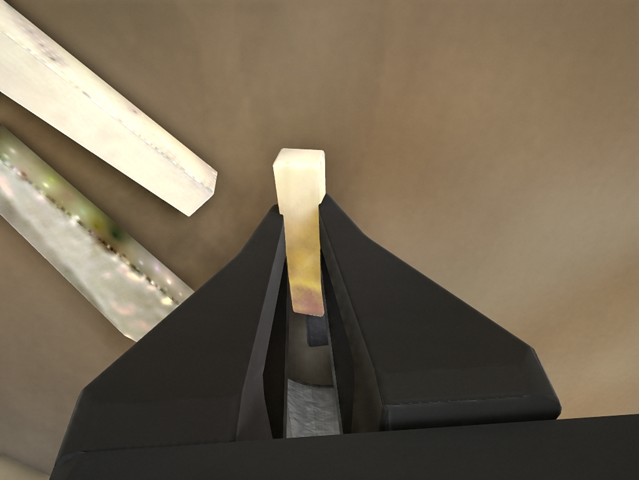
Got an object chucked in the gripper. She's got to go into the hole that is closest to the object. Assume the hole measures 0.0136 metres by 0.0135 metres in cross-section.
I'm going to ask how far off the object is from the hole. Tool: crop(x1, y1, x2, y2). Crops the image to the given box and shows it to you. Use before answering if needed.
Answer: crop(210, 200, 390, 380)
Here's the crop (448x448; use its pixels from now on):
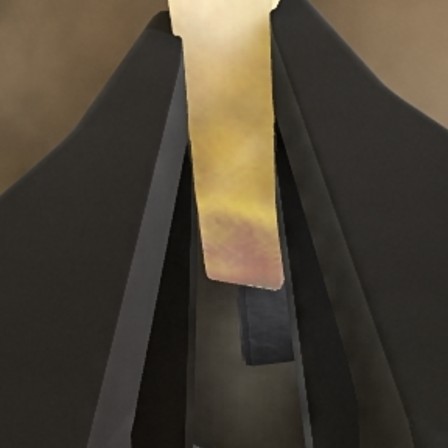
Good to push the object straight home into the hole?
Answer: Not yet. Turn the object 13 deg counterclockwise, as seen from its back end. Move the object 4.7 mm right and 2.9 mm to the near side. Then push it straight in.
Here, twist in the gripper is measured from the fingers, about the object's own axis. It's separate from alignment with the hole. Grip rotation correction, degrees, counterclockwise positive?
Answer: +11°
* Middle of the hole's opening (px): (295,318)
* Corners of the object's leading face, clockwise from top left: (223,233), (293,238), (282,294), (208,289)
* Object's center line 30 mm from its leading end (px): (236,43)
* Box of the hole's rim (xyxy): [235, 273, 359, 367]
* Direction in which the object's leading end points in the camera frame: [0.04, 0.84, 0.55]
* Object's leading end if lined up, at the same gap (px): (292,277)
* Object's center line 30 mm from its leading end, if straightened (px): (234,46)
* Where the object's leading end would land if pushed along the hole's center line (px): (255,303)
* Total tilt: 1 deg
